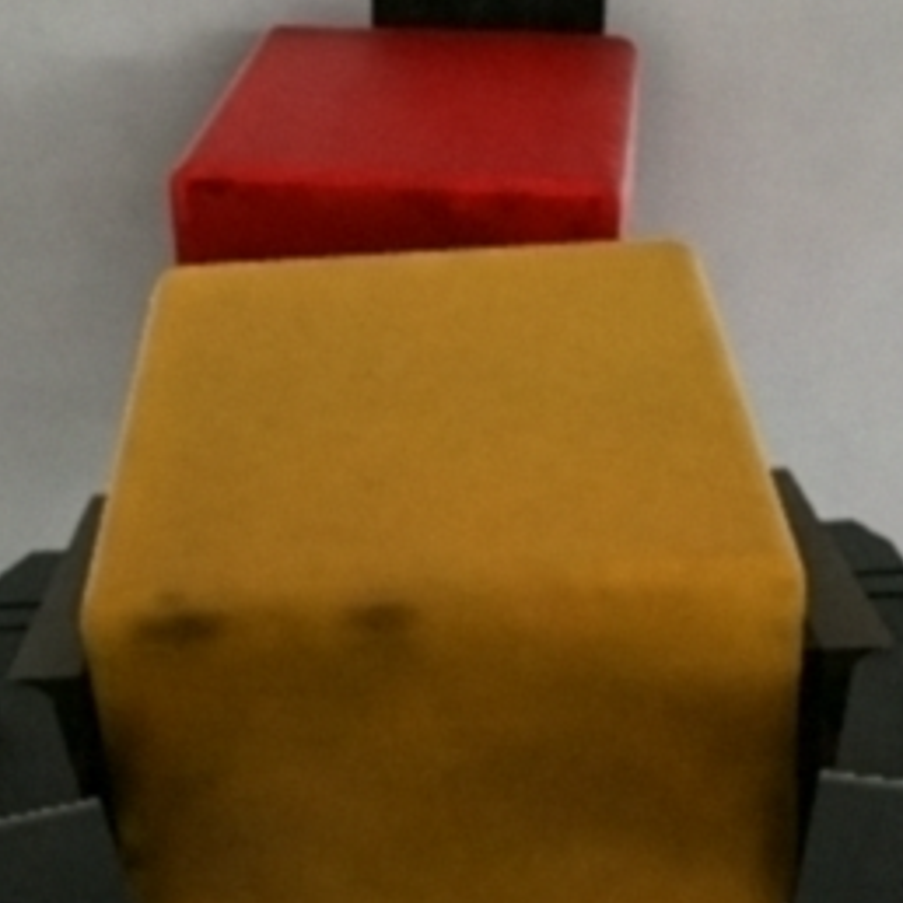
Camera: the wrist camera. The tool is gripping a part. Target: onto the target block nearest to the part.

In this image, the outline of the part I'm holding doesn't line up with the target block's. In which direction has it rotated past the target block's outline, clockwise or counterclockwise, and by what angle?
Counterclockwise, 2°.

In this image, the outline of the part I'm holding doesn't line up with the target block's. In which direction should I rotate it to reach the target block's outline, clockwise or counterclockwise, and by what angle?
Clockwise, 2°.

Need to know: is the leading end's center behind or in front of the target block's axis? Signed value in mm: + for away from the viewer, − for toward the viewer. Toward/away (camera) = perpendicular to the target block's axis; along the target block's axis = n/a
-6.9

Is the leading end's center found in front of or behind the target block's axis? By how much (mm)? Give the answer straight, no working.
6.9 mm in front

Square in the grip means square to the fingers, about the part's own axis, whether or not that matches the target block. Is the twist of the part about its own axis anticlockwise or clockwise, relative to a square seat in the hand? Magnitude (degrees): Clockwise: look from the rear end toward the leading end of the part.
1 degree anticlockwise

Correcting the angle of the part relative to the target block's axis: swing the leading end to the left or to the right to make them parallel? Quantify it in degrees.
10 degrees right

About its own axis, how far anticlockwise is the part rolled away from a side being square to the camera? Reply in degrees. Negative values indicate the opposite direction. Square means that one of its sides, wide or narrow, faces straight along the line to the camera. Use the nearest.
0

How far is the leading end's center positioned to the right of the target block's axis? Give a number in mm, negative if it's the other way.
6.4

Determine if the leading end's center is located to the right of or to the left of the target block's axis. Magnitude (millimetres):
6.4 mm right
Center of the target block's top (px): (391, 387)
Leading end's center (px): (436, 465)
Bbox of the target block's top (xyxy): [163, 176, 617, 582]
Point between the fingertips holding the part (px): (443, 603)
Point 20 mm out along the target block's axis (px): (358, 495)
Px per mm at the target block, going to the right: 9.4
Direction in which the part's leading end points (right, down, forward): [-0.01, -0.47, 0.88]
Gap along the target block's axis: 21.4 mm
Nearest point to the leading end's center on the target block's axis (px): (355, 504)
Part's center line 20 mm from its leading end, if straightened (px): (402, 599)
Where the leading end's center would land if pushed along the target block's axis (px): (465, 350)
